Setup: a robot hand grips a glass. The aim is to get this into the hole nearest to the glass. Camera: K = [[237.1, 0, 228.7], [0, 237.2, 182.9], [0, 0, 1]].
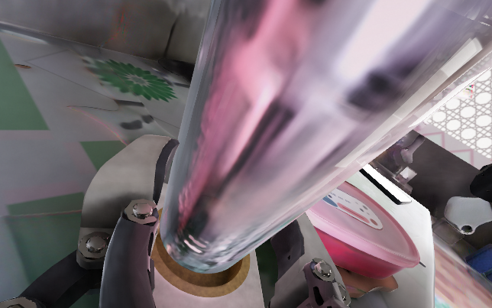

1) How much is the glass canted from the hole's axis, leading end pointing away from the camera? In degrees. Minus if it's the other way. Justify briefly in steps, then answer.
Leading end at (202, 232)
50 mm back along its center line: (235, 180)
If it were straight, that would be at (240, 171)
The difference has a component of 9.2 px towards the camera
At about 1.03 px/mm, that's 9.2 / 1.03 = 8.9 mm
Its back end leans asin(8.9 / 50) = 10° that way, so its leading end points away from the camera
=> 10

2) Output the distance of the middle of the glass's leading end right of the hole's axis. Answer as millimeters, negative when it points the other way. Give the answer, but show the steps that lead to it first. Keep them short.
Leading end at (202, 232), hole at (201, 242)
Gap along the axis ≈ 7.0 mm
Pushed straight in, it lands at (198, 239)
Its miss has a component of 4.6 px left
Scale that way ≈ 1.6 px/mm
Offset = 4.6 / 1.6 = 2.9 mm
=> -2.9
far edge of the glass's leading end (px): (219, 205)
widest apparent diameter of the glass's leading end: 85 px
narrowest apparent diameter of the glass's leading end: 72 px
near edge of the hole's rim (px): (179, 277)
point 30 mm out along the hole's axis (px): (222, 210)
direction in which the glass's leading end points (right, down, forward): [-0.39, 0.62, 0.68]
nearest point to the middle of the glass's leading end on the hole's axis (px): (206, 235)
